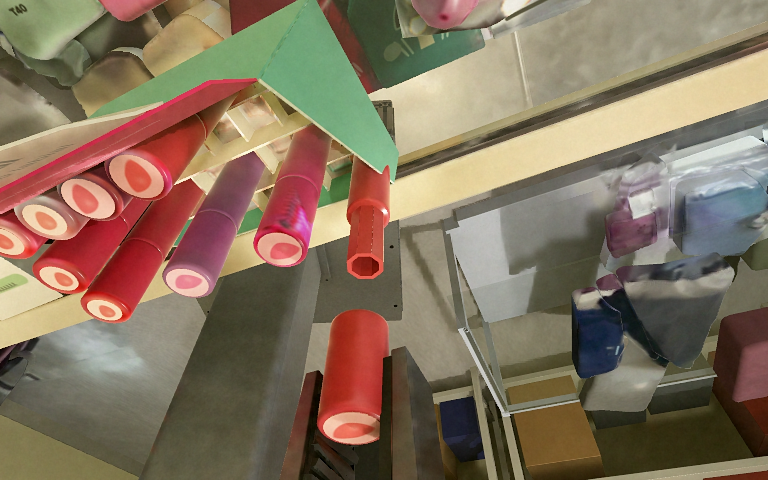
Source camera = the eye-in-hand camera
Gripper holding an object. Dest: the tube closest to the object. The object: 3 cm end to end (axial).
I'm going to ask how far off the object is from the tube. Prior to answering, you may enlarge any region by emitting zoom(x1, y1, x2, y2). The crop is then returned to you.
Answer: zoom(220, 170, 530, 480)
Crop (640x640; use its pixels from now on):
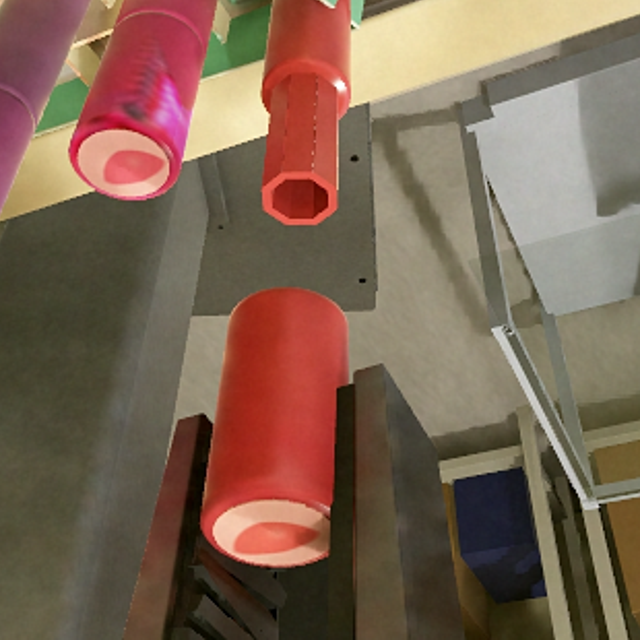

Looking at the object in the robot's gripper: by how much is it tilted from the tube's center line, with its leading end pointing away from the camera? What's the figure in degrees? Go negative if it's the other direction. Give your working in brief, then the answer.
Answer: If it were straight, the object would be seen about 53° from end-on
It's seen about 49° from end-on
Its back end leans 53 - 49 = 4° toward the camera, so its leading end points away from the camera
Final answer: 4

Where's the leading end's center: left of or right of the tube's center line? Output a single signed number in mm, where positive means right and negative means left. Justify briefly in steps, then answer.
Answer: Leading end at (288, 326), tube at (299, 199)
Gap along the axis ≈ 25.0 mm
Pushed straight on, it lands at (296, 201)
Its miss has a component of 2.8 px left
Scale that way ≈ 6.13 px/mm
Offset = 2.8 / 6.13 = 0.5 mm
Final answer: -0.5
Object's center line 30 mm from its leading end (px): (274, 532)
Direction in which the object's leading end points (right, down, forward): [0.01, -0.60, 0.80]
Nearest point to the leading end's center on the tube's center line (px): (292, 324)
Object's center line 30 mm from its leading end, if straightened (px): (274, 541)
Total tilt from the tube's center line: 4°
